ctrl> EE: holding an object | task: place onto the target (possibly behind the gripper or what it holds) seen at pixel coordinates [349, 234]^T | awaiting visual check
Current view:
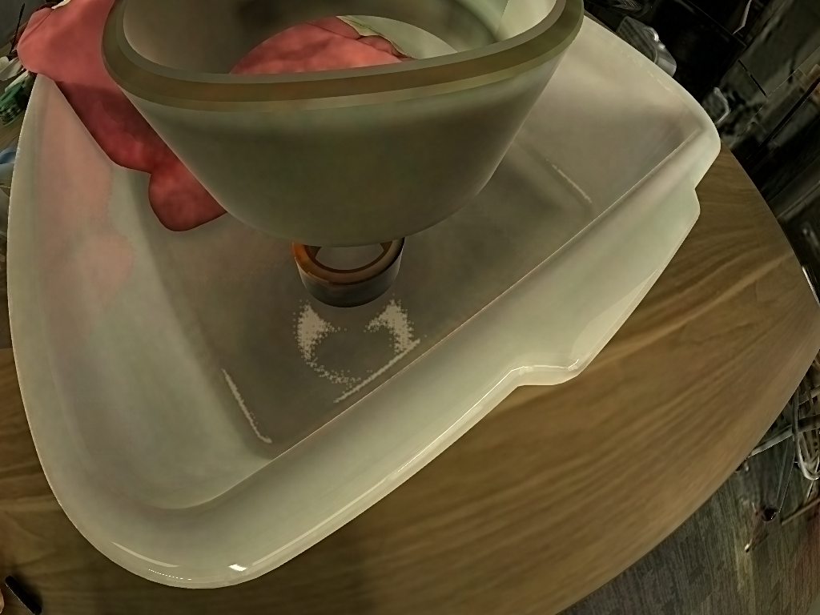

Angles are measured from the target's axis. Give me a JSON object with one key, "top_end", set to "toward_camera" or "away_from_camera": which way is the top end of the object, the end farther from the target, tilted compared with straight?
{"top_end": "toward_camera"}
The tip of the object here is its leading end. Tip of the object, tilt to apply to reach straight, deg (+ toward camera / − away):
14°
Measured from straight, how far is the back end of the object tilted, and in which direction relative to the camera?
14°, toward the camera
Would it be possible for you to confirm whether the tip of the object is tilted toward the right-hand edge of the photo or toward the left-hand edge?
It is tilted toward the right-hand edge.
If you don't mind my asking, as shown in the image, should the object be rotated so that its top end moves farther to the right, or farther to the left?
Its top end should move 3° farther to the right.
